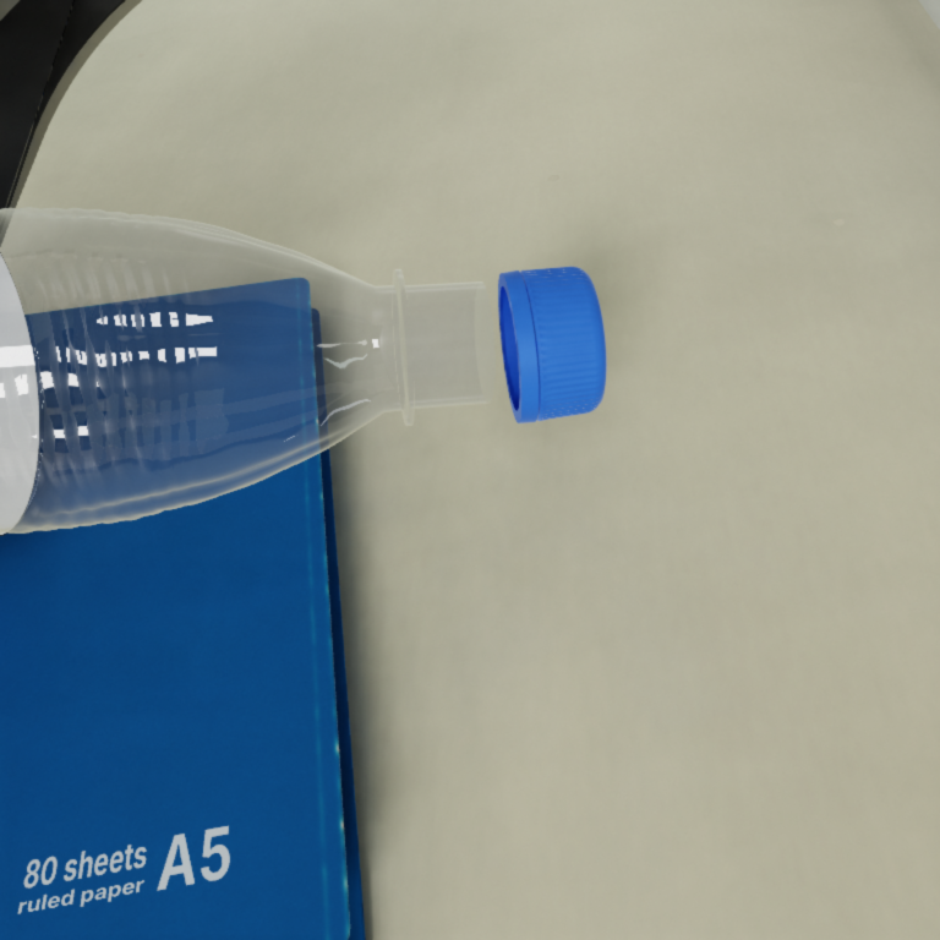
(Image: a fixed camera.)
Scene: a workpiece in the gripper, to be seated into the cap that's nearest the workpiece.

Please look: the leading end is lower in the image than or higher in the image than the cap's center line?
Higher

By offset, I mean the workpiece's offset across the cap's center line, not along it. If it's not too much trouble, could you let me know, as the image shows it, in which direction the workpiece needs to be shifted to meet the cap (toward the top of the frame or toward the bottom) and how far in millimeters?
Toward the bottom of the frame, 1.9 mm

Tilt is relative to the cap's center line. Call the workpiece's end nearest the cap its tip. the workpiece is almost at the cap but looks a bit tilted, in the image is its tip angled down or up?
its tip is angled down.

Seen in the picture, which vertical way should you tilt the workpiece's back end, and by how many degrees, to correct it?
Down, 3°

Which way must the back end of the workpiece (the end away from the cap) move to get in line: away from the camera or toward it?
Away from the camera

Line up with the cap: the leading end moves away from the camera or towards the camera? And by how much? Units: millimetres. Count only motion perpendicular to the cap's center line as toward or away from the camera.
Can't tell exactly from this view: probably between 3.0 mm towards and 7.0 mm away. A closer look or another angle would help.

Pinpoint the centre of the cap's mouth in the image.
(509, 349)

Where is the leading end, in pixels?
(484, 342)

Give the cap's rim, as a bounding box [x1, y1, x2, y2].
[499, 285, 519, 411]

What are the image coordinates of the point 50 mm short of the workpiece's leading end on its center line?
(238, 359)

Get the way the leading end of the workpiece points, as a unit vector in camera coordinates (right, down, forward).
[0.99, -0.09, 0.14]

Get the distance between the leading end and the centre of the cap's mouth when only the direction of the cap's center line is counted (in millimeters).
5.2 mm

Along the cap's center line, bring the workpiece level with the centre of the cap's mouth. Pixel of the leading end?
(508, 339)
